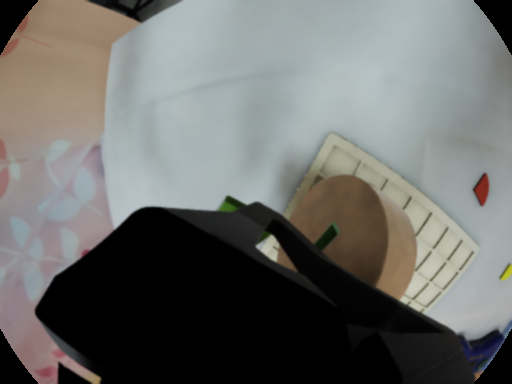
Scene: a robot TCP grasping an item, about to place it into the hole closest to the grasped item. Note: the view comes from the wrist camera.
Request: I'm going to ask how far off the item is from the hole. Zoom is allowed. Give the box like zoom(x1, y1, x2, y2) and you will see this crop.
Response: zoom(220, 190, 360, 330)
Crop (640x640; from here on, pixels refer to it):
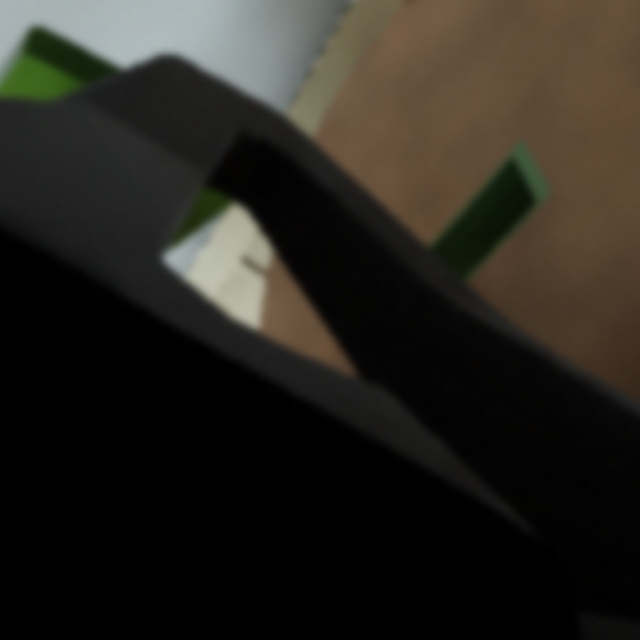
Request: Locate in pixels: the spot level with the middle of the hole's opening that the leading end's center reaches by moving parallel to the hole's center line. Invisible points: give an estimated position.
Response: (438, 284)
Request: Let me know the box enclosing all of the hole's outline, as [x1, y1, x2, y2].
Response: [368, 155, 537, 360]
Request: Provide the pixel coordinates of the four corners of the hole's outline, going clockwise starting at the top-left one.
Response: (512, 155), (537, 201), (382, 360), (368, 313)
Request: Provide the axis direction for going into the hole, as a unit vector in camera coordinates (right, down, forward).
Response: [0.88, 0.35, 0.31]
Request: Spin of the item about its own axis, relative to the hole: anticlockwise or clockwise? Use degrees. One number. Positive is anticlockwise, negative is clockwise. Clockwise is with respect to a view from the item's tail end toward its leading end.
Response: -15.0
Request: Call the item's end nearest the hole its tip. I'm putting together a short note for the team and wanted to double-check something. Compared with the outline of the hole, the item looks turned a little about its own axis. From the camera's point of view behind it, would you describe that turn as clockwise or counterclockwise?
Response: Clockwise
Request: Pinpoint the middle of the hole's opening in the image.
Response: (446, 263)
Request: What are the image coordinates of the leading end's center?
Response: (197, 217)
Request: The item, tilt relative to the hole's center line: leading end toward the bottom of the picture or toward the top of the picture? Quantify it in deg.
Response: 6.6° down
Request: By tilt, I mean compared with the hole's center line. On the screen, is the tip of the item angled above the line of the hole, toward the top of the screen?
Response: No
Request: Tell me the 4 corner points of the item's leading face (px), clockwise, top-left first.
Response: (135, 250), (274, 143), (273, 176), (131, 279)
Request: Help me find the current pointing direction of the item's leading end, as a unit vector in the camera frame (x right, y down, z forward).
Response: [0.84, 0.45, 0.30]
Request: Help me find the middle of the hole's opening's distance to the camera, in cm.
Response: 10.8 cm
